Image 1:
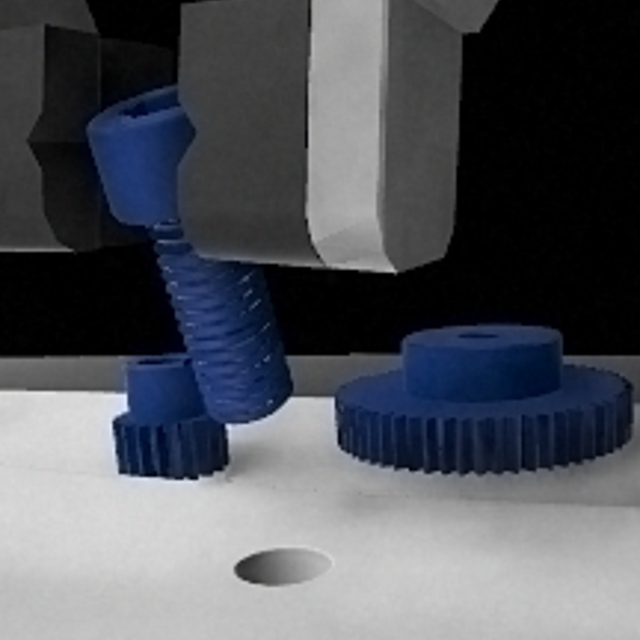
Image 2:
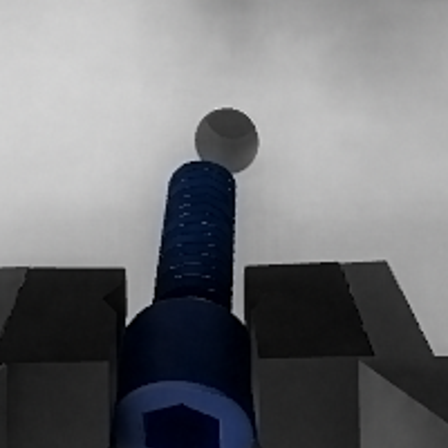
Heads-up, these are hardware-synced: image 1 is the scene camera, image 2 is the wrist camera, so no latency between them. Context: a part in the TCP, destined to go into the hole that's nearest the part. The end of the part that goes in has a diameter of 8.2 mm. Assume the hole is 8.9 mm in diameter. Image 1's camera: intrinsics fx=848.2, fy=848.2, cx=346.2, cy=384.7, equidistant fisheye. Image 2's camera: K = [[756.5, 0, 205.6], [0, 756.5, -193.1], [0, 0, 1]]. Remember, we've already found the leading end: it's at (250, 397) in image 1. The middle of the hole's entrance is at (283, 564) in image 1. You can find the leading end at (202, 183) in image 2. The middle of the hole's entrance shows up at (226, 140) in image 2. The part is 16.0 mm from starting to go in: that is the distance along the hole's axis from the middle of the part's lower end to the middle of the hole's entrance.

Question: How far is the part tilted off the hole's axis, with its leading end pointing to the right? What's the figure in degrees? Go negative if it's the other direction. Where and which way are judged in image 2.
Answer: -5
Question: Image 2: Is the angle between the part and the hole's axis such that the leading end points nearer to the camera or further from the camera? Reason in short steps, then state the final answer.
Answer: Leading end at (202, 183)
20 mm back along its center line: (189, 344)
If it were straight, that would be at (184, 269)
The difference has a component of 81.8 px further from the camera
At about 10.72 px/mm, that's 81.8 / 10.72 = 7.6 mm
Its back end leans asin(7.6 / 20) = 22° that way, so its leading end points nearer to the camera
Answer: Nearer
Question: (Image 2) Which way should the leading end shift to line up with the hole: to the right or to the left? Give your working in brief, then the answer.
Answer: Leading end at (202, 183), hole at (226, 140)
Gap along the axis ≈ 16.0 mm
Pushed straight in, it lands at (212, 137)
Its miss has a component of 14.8 px to the left
Scale that way ≈ 7.01 px/mm
Offset = 14.8 / 7.01 = 2.1 mm
Answer: Right
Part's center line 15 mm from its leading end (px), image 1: (206, 248)
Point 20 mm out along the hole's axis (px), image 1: (265, 354)
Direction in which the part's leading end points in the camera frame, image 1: [0.19, 0.83, 0.53]
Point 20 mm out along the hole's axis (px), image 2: (217, 201)
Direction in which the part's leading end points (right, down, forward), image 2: [0.06, -0.31, 0.95]
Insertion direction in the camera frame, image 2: [0.08, 0.08, 0.99]
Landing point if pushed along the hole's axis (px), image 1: (265, 560)
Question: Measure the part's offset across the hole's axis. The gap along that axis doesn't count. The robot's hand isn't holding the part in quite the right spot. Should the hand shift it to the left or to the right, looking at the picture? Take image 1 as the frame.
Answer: It should shift it to the right.
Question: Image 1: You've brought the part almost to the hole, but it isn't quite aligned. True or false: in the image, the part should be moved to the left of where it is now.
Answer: False
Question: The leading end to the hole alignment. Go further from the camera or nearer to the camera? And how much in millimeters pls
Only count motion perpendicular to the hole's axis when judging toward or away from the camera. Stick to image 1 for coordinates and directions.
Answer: Nearer, 1.3 mm
